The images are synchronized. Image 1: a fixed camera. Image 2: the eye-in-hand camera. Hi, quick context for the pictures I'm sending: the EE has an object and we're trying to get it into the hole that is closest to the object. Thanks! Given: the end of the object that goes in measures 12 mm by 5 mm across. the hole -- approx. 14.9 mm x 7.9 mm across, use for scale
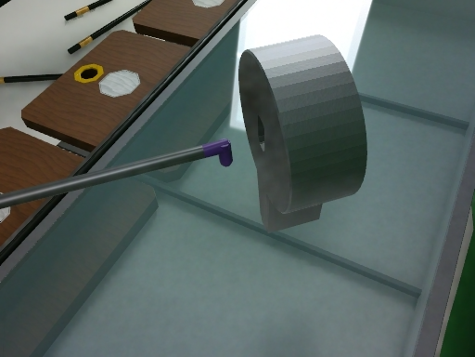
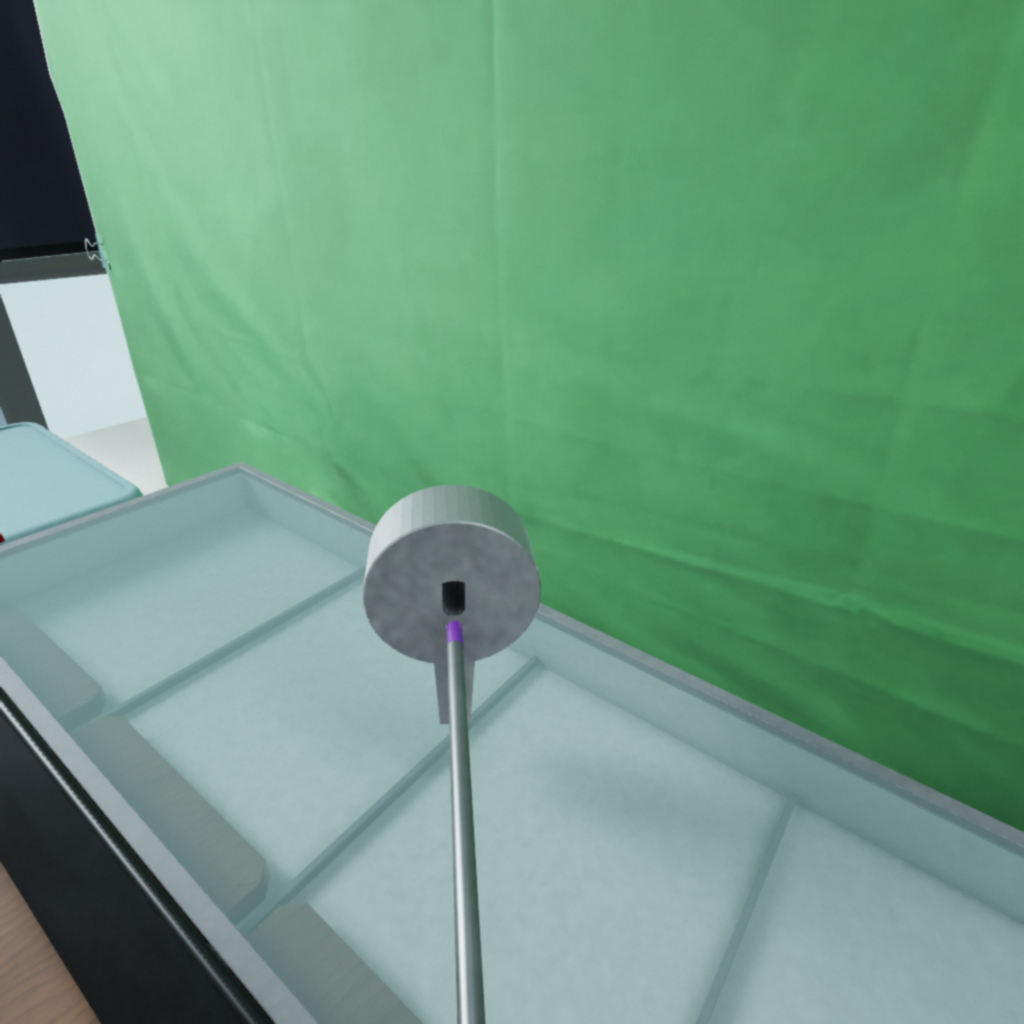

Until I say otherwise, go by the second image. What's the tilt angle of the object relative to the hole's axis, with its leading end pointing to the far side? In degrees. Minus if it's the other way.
0
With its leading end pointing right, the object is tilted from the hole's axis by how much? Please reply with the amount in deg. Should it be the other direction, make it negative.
1
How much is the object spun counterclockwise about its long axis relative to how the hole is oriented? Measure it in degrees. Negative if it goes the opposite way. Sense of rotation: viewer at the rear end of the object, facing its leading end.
5
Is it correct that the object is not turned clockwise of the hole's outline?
Yes
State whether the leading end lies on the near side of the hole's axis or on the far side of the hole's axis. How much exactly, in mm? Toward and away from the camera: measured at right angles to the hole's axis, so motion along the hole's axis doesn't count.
5.4 mm to the far side
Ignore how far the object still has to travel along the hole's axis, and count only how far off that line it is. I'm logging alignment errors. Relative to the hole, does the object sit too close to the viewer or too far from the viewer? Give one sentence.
It sits too far from the viewer.
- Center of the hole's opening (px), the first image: (261, 134)
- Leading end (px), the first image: (231, 151)
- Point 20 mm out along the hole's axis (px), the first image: (210, 146)
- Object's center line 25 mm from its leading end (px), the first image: (167, 167)
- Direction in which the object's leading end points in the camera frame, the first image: [0.96, -0.25, 0.12]
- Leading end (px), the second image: (455, 633)
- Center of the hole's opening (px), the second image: (453, 598)
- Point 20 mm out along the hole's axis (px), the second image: (456, 636)
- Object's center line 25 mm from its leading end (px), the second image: (457, 687)
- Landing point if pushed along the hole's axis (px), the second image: (454, 610)
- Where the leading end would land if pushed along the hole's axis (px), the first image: (261, 144)
